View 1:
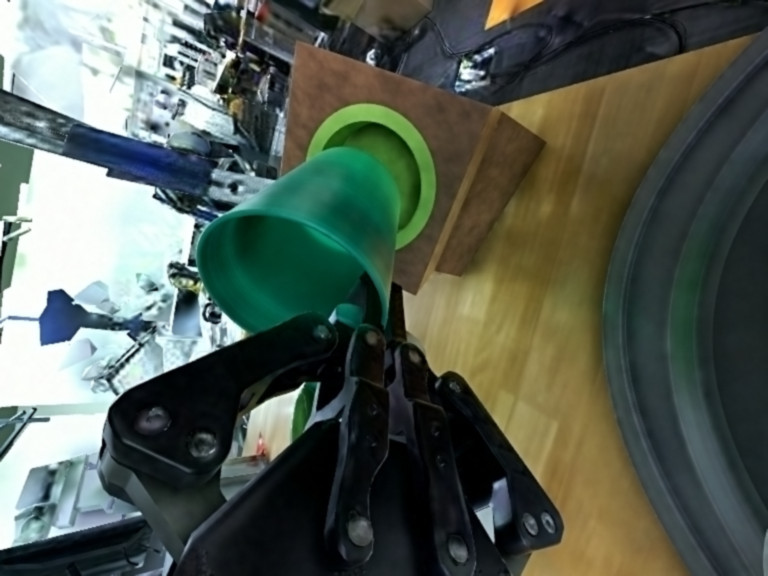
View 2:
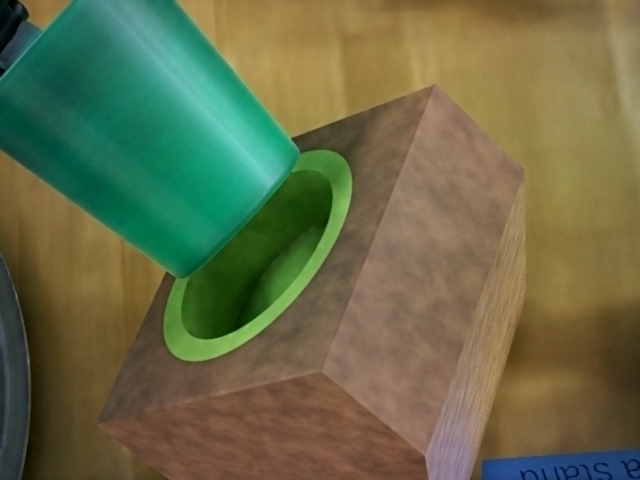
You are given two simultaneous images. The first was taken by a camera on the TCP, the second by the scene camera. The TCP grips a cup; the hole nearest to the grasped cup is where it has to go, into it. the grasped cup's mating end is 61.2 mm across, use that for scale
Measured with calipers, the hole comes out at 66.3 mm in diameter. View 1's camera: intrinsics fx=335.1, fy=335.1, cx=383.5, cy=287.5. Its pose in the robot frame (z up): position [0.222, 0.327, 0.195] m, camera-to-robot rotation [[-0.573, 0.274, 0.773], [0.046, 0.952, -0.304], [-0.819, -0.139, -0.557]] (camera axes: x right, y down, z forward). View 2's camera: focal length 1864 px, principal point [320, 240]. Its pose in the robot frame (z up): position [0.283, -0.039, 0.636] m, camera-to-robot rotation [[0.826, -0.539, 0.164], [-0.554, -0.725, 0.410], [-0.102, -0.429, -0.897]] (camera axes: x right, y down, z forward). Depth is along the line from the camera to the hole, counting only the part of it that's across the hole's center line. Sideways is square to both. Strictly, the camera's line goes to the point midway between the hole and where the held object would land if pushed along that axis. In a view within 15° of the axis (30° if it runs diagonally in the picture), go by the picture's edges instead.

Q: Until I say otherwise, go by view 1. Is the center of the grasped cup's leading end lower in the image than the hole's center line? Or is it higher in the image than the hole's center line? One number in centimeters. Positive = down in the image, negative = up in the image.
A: 0.34
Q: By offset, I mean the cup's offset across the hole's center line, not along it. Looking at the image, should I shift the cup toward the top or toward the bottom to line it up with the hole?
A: Shift it toward the top of the image.
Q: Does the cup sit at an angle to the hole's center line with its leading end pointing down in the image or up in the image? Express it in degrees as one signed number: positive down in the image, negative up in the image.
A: -20
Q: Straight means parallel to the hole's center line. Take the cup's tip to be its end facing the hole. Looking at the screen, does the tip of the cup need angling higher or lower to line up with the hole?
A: Lower
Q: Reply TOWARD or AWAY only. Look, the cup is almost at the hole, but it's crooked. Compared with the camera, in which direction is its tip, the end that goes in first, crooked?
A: AWAY
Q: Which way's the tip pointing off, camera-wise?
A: Away from the camera.
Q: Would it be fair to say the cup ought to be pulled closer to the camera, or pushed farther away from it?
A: pulled
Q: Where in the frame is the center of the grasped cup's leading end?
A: [351, 196]
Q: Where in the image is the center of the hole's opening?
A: [365, 185]
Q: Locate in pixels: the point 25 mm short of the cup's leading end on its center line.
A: [337, 220]
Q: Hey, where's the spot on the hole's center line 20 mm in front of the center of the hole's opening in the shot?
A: [349, 190]
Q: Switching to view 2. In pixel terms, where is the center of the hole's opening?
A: [255, 253]
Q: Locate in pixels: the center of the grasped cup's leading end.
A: [242, 217]
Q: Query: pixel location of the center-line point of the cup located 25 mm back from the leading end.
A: [184, 163]
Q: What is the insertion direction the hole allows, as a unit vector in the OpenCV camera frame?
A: [0.67, 0.58, 0.45]
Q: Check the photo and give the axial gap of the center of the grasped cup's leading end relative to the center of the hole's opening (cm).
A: 1.08
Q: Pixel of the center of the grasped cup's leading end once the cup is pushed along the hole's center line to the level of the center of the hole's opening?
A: [265, 237]
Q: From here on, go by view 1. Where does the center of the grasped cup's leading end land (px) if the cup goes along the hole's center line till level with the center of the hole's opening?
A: [360, 193]
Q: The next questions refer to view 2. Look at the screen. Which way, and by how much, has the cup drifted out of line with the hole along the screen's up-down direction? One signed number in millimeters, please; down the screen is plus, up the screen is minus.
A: -5.9 mm
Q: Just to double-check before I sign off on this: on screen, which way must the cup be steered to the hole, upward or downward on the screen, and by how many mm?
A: Downward, 5.9 mm
